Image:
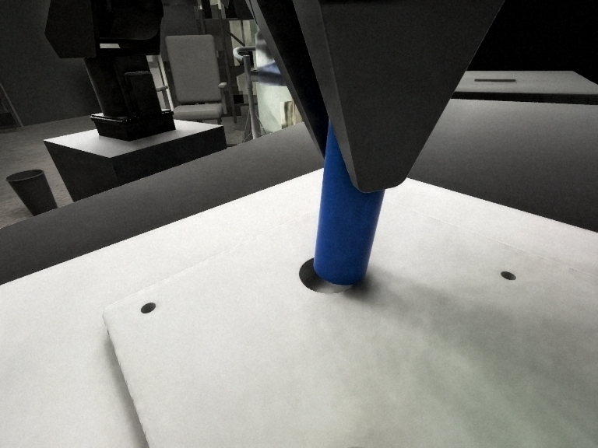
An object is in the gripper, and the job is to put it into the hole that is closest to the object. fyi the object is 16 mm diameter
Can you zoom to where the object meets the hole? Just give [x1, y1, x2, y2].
[240, 120, 430, 310]
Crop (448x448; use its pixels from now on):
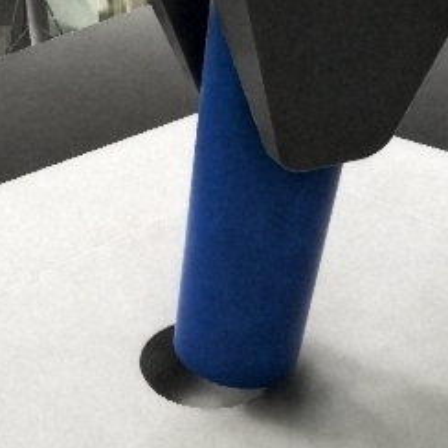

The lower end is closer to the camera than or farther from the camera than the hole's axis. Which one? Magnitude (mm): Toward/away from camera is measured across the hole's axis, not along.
1.1 mm farther

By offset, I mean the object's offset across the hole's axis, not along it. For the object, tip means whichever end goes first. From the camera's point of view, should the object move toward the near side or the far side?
Toward the near side.

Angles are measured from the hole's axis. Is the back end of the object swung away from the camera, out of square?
Yes

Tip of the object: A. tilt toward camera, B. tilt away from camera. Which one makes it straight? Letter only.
B

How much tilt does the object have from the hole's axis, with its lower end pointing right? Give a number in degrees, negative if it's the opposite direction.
-5

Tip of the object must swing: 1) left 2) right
2
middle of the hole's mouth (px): (206, 360)
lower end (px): (234, 349)
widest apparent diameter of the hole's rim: 133 px
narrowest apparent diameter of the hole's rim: 88 px
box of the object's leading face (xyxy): [173, 313, 297, 392]
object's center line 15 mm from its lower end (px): (251, 250)
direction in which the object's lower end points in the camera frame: [-0.06, 0.86, 0.50]
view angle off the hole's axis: 49°
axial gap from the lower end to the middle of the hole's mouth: 1.1 mm
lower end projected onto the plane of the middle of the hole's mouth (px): (234, 356)
